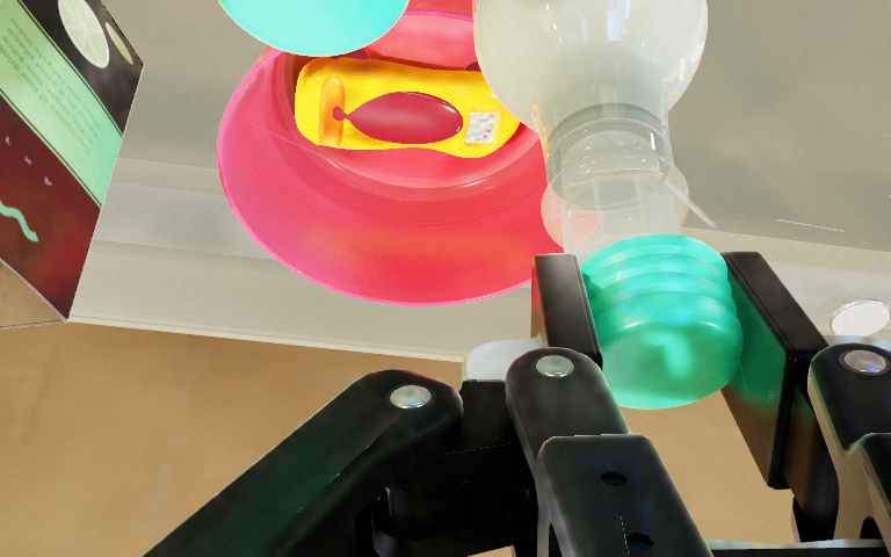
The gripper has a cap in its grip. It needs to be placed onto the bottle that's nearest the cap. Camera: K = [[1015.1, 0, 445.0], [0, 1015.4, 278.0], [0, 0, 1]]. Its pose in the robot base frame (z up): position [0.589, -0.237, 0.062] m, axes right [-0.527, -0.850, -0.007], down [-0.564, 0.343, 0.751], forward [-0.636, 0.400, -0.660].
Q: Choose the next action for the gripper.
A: Tilt the cap's back end 2 degrees nearer to the camera, pivoting on its leading end. Shift the cap 3.4 mm to the left. Then push it straight on.
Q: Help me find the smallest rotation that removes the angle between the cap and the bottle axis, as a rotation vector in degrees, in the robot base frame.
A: [1, 2, 0]
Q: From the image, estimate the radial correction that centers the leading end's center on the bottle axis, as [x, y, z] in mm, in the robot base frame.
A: [1.5, 3.1, 0.0]
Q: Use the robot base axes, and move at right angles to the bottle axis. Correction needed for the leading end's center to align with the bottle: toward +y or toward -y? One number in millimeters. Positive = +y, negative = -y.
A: 3.1
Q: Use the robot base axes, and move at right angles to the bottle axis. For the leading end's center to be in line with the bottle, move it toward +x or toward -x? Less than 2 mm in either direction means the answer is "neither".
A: neither
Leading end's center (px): [647, 283]
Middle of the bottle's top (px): [624, 273]
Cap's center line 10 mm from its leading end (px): [655, 332]
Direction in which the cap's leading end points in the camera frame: [-0.01, -0.78, 0.63]
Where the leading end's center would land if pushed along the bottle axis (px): [645, 272]
